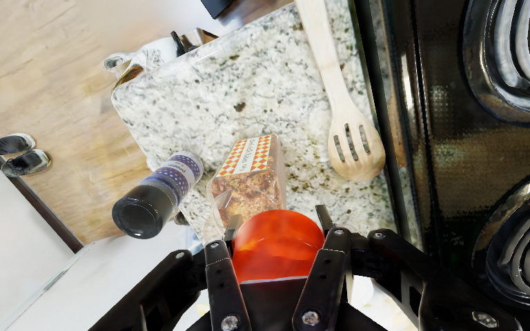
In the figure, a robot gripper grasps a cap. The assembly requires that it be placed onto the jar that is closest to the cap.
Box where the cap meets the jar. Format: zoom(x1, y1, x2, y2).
zoom(150, 31, 450, 331)
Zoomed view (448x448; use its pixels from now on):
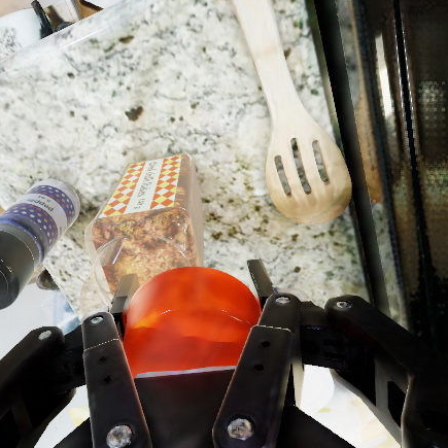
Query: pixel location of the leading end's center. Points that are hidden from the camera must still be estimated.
(193, 319)
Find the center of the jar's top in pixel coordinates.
(135, 309)
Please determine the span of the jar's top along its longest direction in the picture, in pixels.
115 px
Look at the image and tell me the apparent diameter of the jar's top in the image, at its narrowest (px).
88 px
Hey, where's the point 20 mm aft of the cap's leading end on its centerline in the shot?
(194, 359)
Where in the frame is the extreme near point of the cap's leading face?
(202, 265)
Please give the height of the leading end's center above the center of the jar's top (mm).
3.3 mm
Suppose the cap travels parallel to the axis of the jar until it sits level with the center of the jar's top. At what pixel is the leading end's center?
(193, 314)
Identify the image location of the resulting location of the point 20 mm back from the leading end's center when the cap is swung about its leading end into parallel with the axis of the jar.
(193, 358)
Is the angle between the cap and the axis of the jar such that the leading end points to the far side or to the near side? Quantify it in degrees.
0°
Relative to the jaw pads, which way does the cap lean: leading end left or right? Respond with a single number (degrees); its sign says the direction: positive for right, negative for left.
0
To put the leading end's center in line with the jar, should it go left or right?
Left
